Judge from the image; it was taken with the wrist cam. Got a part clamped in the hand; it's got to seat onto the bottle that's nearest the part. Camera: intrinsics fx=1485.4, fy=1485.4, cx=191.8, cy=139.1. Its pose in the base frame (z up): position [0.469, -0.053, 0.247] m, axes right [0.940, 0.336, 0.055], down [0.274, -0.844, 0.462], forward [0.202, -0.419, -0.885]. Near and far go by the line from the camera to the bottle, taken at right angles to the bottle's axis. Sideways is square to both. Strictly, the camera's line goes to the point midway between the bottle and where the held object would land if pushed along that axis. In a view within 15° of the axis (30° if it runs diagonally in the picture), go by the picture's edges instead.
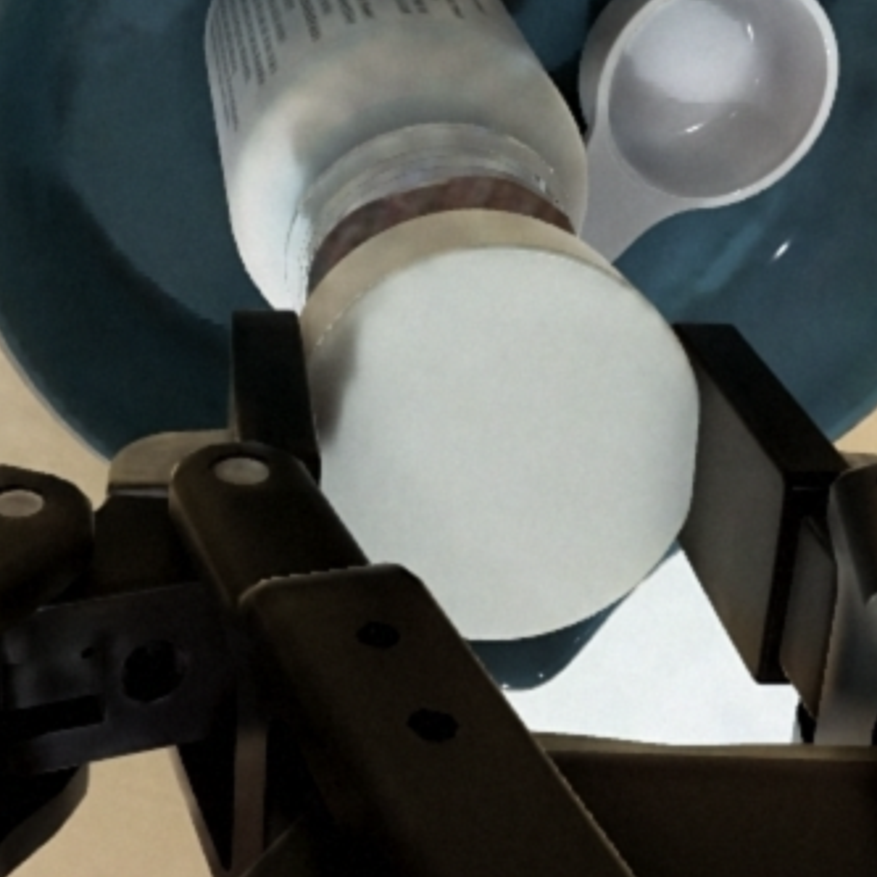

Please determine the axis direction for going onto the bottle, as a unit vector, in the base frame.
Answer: [0.00, 0.00, -1.00]

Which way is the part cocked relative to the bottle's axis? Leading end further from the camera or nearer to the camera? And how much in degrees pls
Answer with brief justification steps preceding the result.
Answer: Leading end at [469, 395]
10 mm back along its center line: [484, 425]
If it were straight, that would be at [489, 451]
The difference has a component of 22.9 px nearer to the camera
At about 7.1 px/mm, that's 22.9 / 7.1 = 3.2 mm
Its rear end leans asin(3.2 / 10) = 19° that way, so its leading end points further from the camera
So: further, 19°

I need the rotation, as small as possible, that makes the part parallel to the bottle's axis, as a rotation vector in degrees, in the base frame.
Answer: [16, 10, 0]

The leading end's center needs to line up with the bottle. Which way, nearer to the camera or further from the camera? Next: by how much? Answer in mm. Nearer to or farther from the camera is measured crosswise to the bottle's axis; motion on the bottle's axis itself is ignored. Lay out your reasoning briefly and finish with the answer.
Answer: Leading end at [469, 395], bottle at [451, 303]
Gap along the axis ≈ 17.1 mm
Pushed straight on, it lands at [439, 311]
Its miss has a component of 4.1 px further from the camera
Scale that way ≈ 6.51 px/mm
Offset = 4.1 / 6.51 = 0.6 mm
So: nearer, 0.6 mm

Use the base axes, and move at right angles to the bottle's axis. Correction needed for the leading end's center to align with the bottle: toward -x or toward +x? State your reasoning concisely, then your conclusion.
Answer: Move to the right ≈ 1.8 mm, along [0.76, 0.65, 0.00]
Move further from the camera ≈ -0.6 mm, along [0.65, -0.76, 0.00]
x: 1.8 × 0.76 + -0.6 × 0.65 = 1.0 mm
So: +x
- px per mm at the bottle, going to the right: 8.0
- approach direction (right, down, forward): [-0.06, -0.46, 0.89]
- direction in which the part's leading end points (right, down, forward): [0.02, -0.15, 0.99]
